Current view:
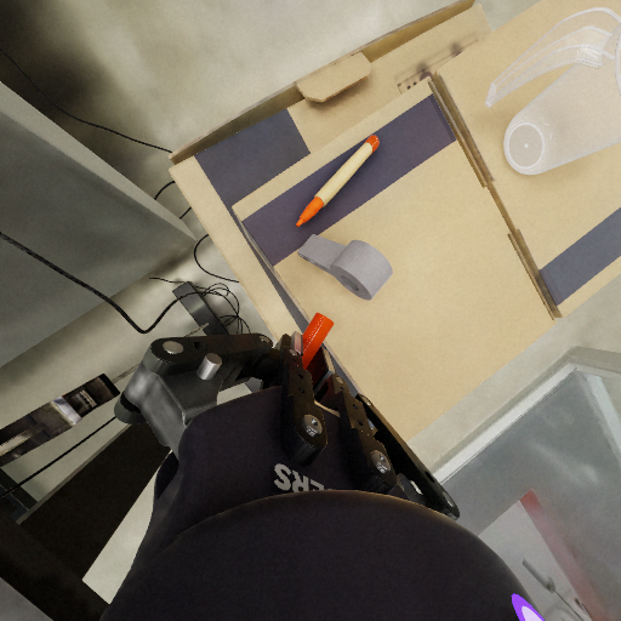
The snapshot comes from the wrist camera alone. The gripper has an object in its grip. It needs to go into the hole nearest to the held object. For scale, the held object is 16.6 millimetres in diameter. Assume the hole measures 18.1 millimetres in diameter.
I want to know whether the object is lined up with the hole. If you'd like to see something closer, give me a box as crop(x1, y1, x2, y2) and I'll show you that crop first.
crop(250, 240, 380, 370)
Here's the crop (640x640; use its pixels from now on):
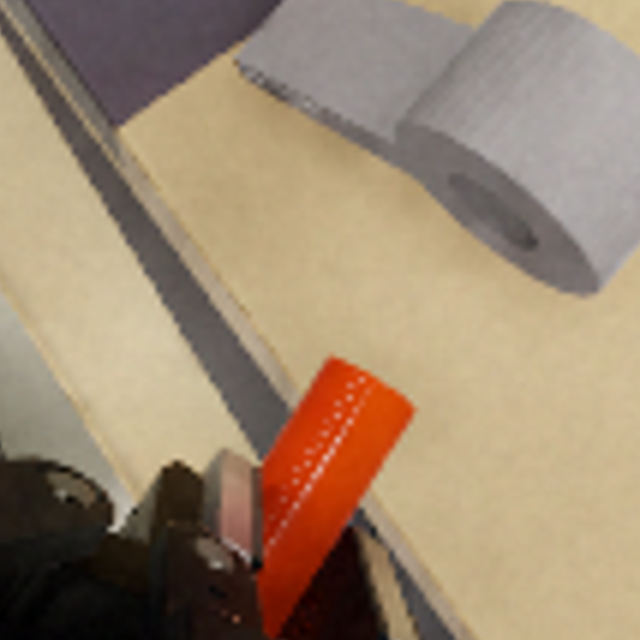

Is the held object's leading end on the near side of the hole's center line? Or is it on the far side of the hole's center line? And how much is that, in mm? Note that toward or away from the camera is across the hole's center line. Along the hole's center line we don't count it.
Hard to tell from this view: probably between 2.0 mm to the near side and 13.0 mm to the far side. A closer look or another angle would help.

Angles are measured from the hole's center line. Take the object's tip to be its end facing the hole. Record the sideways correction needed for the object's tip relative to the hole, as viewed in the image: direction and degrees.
Right, 8.7°

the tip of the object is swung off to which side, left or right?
left

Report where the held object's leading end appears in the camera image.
(373, 381)

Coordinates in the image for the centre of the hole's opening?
(492, 212)

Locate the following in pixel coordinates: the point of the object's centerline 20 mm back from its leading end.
(306, 489)

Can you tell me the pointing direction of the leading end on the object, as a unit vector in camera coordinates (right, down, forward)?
[0.53, -0.84, 0.09]

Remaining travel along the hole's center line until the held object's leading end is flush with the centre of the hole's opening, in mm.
32.8 mm

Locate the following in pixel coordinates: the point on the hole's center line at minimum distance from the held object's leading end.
(358, 368)

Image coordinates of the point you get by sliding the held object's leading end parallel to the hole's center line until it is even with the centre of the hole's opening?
(505, 226)

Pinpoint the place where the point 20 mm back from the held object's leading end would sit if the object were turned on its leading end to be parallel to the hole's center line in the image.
(291, 477)
